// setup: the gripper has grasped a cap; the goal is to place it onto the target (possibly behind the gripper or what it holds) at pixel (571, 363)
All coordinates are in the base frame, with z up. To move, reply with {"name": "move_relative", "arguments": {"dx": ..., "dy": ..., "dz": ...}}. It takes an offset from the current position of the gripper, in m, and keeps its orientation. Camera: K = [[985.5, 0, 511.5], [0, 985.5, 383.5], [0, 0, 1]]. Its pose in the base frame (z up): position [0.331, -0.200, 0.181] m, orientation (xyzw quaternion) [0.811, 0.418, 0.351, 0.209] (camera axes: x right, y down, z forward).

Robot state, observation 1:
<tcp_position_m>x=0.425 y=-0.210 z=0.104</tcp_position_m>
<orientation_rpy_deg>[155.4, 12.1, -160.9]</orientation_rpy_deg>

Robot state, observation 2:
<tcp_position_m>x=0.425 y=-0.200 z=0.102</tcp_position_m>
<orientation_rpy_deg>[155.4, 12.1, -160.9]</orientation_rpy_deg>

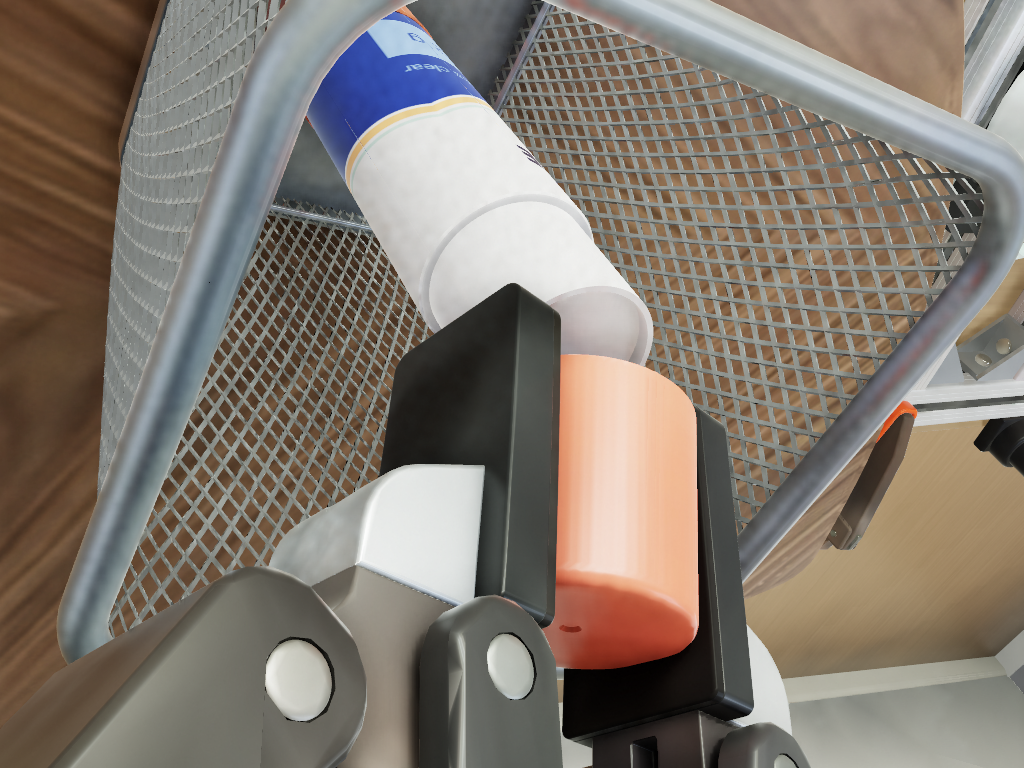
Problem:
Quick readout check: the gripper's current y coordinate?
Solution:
-0.200 m
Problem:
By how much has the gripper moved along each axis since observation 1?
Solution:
x=0.000 y=0.010 z=-0.002
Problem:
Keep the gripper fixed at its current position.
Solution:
{"name": "move_relative", "arguments": {"dx": 0.000, "dy": 0.000, "dz": 0.000}}
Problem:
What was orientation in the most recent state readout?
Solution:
[155.4, 12.1, -160.9]
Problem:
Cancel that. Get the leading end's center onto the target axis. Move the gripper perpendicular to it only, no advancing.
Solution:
{"name": "move_relative", "arguments": {"dx": -0.001, "dy": 0.003, "dz": 0.000}}
